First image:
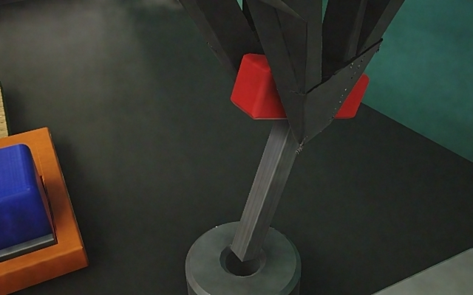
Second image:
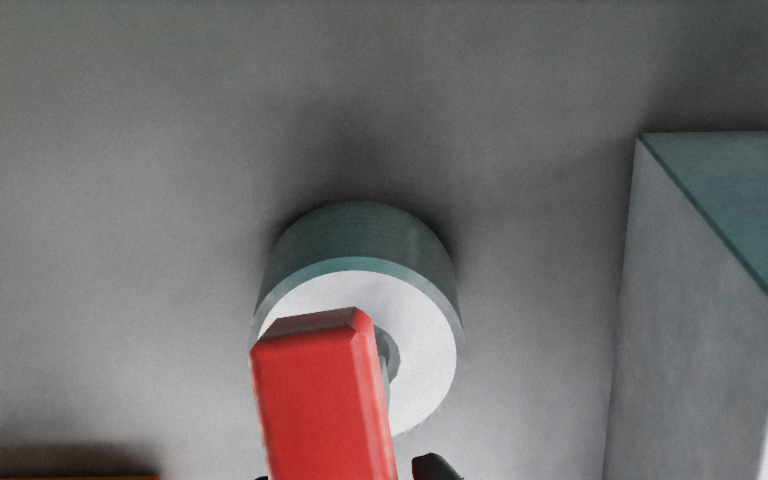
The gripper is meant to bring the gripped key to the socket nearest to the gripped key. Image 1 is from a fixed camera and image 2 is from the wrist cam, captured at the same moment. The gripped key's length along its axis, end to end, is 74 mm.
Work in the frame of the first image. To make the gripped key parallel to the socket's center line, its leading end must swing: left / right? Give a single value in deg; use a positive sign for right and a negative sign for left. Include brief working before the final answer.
Leading end at (243, 253)
50 mm back along its center line: (286, 134)
If it were straight, that would be at (241, 142)
The difference has a component of 47.0 px right
At about 3.17 px/mm, that's 47.0 / 3.17 = 14.8 mm
Its back end leans asin(14.8 / 50) = 17° that way, so its leading end points left
Answer: +17
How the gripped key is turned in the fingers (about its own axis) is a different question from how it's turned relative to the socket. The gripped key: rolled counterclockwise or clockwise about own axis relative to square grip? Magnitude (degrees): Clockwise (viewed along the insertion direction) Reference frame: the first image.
0 degrees
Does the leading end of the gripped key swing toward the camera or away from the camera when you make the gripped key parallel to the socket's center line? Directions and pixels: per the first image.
away
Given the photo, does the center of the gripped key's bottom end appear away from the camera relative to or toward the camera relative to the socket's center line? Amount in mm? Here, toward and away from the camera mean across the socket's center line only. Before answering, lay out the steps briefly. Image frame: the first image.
The first image: leading end at (243, 253), socket at (242, 258)
The second image: leading end at (367, 377), socket at (356, 359)
Let g be the gap along the axis, d the offset away from the first image's camera, and s the offset to the right in the first image
s ≈ 0.3 mm
In the first image it looks 1.7 mm out along the axis: 0.66 g + 0.75 d = 1.7
In the second image it looks 2.3 mm across the axis (right is positive): -0.93 d + 0.37 s = 2.3
Solving: g = 5.3 mm, d = -2.4 mm
Answer: toward, 2.4 mm
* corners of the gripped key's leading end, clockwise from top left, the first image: (229, 248), (245, 245), (258, 258), (241, 263)
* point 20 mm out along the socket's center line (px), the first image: (242, 220)
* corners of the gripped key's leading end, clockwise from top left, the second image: (344, 360), (384, 354), (391, 394), (350, 400)
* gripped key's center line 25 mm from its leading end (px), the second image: (360, 412)
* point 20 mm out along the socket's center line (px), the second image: (353, 419)
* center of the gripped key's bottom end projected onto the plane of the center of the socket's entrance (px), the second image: (367, 362)
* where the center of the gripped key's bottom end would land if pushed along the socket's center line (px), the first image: (243, 263)
